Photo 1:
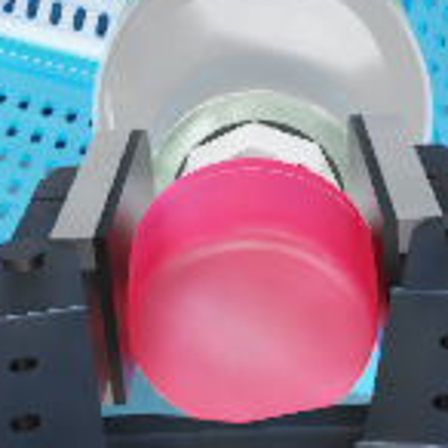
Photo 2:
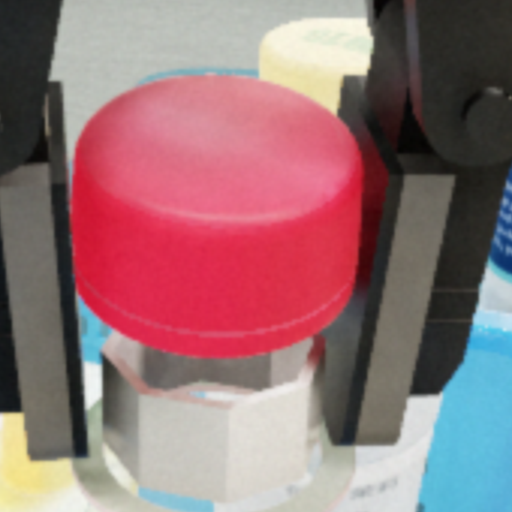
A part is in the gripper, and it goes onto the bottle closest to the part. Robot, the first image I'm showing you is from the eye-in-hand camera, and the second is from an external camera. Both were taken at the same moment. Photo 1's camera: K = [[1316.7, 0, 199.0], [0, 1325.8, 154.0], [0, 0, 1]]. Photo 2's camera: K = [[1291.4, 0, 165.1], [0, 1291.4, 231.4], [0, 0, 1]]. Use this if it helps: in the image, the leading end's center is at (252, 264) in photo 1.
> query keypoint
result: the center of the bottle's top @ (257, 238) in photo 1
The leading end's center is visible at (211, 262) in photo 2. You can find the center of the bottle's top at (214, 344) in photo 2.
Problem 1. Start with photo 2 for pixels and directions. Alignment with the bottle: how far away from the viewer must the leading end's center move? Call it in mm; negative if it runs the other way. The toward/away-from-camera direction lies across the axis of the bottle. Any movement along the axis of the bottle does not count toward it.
-0.2

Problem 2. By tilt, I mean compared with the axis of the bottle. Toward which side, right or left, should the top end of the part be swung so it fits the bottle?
left

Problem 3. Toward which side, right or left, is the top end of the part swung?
right

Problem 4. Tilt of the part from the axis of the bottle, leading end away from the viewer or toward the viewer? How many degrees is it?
10° away

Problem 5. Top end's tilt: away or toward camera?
toward

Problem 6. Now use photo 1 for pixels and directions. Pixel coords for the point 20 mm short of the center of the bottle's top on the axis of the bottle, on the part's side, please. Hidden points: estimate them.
(255, 297)

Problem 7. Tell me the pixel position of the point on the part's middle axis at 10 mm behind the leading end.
(252, 309)

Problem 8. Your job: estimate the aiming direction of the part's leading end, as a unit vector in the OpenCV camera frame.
[0.03, -0.46, 0.89]

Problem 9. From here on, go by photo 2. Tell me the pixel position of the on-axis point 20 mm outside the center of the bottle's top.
(218, 181)

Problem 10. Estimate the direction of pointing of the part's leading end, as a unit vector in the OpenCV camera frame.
[-0.02, 0.79, 0.61]

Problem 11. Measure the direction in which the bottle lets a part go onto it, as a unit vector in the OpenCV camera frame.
[0.00, 0.89, 0.45]

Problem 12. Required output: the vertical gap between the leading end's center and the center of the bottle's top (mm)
10.2

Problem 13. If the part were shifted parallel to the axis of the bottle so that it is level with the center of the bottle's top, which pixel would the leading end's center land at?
(210, 343)

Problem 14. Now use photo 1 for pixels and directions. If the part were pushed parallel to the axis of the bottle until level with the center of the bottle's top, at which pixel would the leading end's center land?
(253, 236)

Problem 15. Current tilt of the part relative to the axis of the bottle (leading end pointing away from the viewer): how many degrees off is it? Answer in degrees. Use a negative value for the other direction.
-10

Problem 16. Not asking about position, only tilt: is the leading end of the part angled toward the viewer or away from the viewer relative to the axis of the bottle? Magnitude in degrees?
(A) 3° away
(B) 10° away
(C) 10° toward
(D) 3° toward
C
